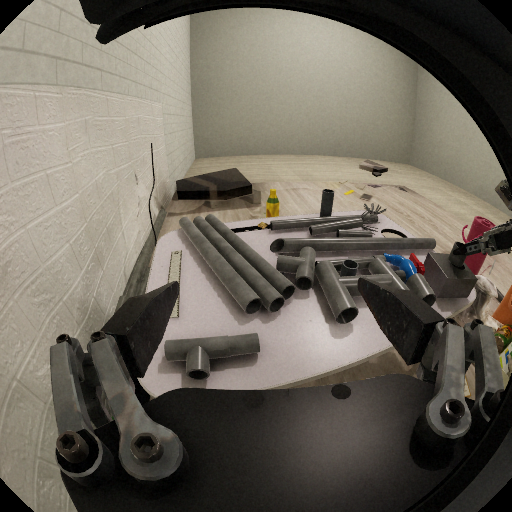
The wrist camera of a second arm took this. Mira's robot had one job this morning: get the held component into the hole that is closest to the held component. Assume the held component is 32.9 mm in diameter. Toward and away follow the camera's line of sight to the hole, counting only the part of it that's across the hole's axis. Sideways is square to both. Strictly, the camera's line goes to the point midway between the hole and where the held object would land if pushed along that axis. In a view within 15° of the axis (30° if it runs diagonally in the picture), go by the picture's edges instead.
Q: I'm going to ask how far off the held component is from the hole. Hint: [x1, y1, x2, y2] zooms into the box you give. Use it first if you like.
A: [412, 210, 512, 310]
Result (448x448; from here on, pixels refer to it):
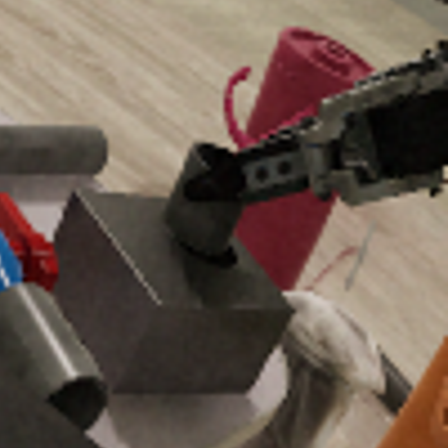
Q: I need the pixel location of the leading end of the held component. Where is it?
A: (194, 230)
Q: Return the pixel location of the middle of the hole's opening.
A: (205, 243)
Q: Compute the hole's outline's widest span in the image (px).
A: 74 px
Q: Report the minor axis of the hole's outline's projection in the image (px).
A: 31 px
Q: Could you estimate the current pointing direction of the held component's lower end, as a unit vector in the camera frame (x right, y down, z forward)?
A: [0.02, 0.82, 0.57]
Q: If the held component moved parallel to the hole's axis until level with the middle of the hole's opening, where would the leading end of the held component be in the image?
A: (192, 235)
